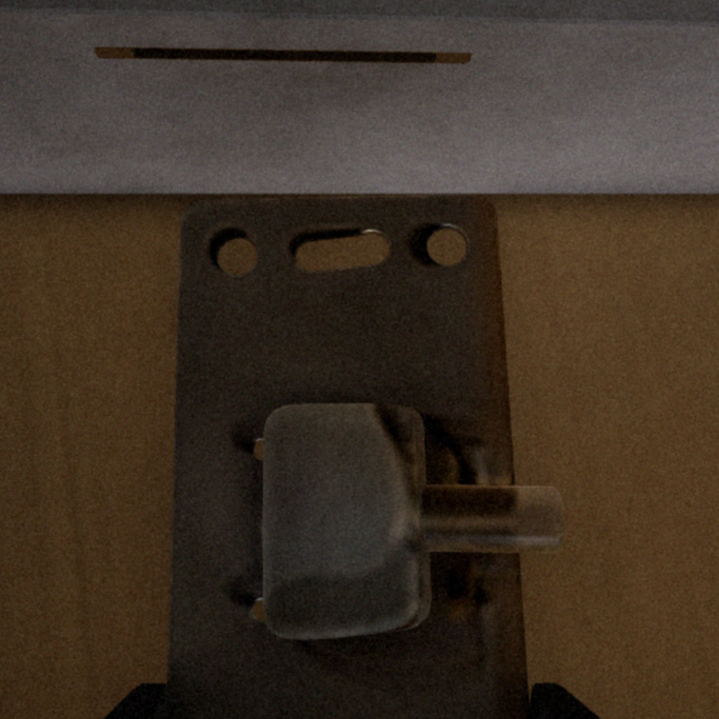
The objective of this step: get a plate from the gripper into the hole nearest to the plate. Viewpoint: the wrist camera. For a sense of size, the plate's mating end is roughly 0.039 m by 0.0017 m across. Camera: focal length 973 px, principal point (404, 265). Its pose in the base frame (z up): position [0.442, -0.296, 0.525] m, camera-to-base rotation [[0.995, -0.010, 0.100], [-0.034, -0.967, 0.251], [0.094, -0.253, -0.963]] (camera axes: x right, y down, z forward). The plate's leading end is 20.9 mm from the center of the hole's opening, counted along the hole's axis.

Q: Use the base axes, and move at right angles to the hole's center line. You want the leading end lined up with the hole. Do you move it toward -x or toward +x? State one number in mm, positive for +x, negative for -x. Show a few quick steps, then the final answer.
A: Move to the right ≈ -6.2 mm, along [1.00, 0.00, 0.01]
Move away from the viewer ≈ 3.9 mm, along [0.01, 0.00, -1.00]
x: -6.2 × 1.0 + 3.9 × 0.01 = -6.2 mm
Answer: -6.2
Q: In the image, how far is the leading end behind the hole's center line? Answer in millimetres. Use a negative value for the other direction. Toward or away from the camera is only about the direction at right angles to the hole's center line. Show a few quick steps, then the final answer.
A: Leading end at (336, 195), hole at (286, 55)
Gap along the axis ≈ 20.9 mm
Pushed straight in, it lands at (334, 42)
Its miss has a component of 13.9 px toward the viewer
Scale that way ≈ 3.57 px/mm
Offset = 13.9 / 3.57 = 3.9 mm
Answer: -3.9
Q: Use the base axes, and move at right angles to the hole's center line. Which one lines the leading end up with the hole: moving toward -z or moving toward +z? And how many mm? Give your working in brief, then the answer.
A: Move to the right ≈ -6.2 mm, along [1.00, 0.00, 0.01]
Move away from the viewer ≈ 3.9 mm, along [0.01, 0.00, -1.00]
z: -6.2 × 0.01 + 3.9 × -1.0 = -4.0 mm
Answer: -z, 4.0 mm
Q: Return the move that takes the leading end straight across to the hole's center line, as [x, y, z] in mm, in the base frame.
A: [-6.1, 0.0, -3.9]
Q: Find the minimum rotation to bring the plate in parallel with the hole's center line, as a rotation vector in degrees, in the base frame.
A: [0, 0, 0]
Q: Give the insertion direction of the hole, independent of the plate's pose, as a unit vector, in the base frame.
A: [0.00, 1.00, 0.00]
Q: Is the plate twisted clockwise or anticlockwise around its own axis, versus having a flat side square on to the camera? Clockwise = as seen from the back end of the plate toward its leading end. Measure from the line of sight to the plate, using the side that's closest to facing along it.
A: anticlockwise
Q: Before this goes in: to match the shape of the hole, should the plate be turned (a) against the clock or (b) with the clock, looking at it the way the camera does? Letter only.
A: b
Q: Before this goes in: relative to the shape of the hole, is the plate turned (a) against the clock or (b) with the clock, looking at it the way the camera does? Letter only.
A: a
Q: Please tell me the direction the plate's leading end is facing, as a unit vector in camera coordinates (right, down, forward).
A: [-0.04, -0.97, 0.26]
